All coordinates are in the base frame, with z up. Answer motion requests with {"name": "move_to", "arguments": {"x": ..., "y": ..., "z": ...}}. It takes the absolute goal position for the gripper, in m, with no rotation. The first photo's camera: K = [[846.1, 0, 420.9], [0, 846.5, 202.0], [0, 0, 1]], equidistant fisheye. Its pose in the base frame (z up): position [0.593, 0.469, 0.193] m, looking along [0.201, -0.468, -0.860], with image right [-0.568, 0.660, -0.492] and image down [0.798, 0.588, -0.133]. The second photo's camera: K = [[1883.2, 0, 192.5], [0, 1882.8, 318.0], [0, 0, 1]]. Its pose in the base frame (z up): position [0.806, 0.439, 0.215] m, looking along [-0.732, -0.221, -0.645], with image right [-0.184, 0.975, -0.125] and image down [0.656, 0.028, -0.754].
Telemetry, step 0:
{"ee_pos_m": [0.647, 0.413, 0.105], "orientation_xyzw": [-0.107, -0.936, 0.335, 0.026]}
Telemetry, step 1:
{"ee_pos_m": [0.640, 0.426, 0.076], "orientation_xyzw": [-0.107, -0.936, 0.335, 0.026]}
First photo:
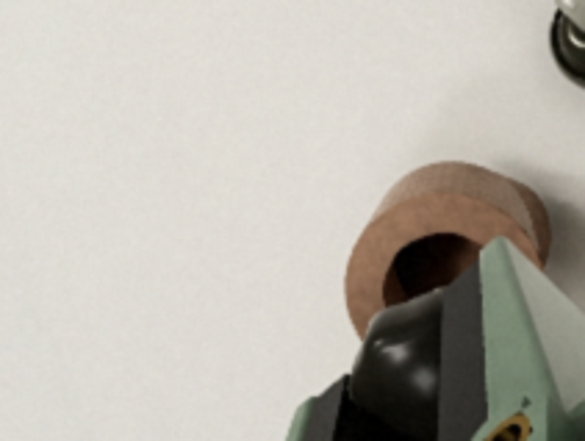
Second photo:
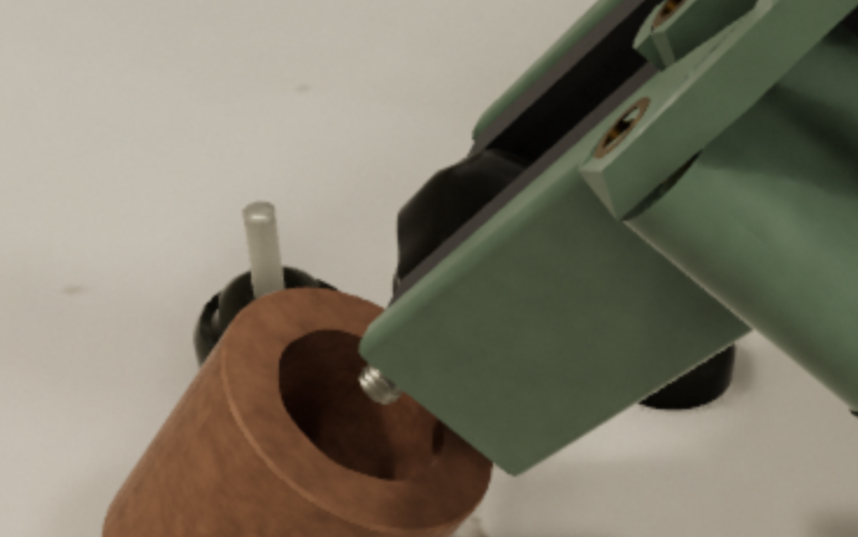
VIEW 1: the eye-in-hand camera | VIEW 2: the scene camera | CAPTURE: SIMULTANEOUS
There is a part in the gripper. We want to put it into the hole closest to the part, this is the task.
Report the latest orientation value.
[-0.107, -0.936, 0.335, 0.026]
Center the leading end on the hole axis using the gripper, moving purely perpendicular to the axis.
{"name": "move_to", "arguments": {"x": 0.640, "y": 0.426, "z": 0.076}}
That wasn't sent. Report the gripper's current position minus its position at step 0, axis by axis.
[-0.007, 0.013, -0.029]
